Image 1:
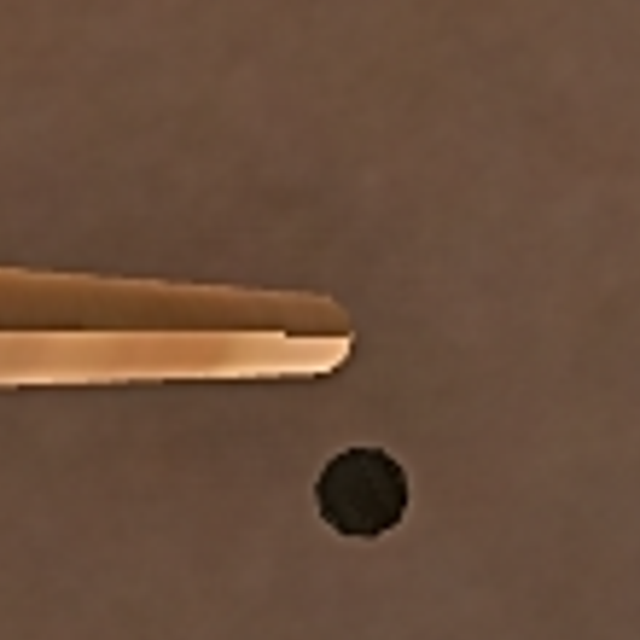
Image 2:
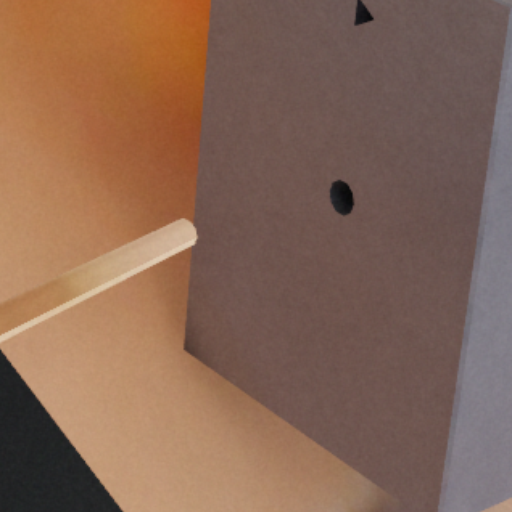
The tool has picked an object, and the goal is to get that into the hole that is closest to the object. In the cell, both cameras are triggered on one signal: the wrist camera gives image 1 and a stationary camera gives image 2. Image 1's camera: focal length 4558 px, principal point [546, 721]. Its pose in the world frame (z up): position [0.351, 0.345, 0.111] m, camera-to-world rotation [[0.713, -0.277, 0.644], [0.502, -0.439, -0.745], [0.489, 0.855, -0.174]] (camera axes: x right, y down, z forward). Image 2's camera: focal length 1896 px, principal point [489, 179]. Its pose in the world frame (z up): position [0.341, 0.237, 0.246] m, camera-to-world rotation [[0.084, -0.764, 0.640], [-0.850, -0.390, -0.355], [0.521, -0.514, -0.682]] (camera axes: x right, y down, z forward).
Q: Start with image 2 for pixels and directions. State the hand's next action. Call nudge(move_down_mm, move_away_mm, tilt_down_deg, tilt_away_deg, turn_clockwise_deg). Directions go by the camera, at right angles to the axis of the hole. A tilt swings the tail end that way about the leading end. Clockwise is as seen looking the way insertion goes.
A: nudge(0.9, -2.8, -8, 12, 0)
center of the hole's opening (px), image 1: [362, 492]
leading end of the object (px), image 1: [313, 333]
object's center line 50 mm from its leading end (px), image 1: [15, 326]
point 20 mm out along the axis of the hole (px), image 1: [315, 411]
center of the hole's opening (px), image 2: [341, 197]
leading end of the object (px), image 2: [185, 232]
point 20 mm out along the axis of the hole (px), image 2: [228, 228]
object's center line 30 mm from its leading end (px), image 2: [26, 309]
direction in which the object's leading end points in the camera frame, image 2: [0.50, -0.29, 0.82]
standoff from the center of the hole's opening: 2.5 cm
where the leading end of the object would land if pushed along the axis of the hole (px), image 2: [328, 194]
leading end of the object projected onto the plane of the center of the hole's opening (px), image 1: [372, 441]
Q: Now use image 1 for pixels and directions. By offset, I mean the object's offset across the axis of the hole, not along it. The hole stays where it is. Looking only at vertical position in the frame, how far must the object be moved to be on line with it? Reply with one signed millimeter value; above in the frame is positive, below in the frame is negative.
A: -3 mm
